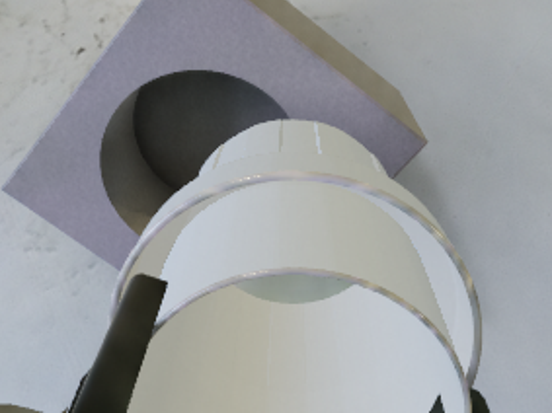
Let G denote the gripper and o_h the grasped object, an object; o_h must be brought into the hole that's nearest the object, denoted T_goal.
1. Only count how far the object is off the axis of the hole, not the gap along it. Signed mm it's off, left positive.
-30.6 mm
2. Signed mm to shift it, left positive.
30.6 mm
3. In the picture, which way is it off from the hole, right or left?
right
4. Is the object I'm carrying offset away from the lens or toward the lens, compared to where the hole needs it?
It's offset toward the lens.
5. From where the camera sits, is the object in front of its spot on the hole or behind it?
in front
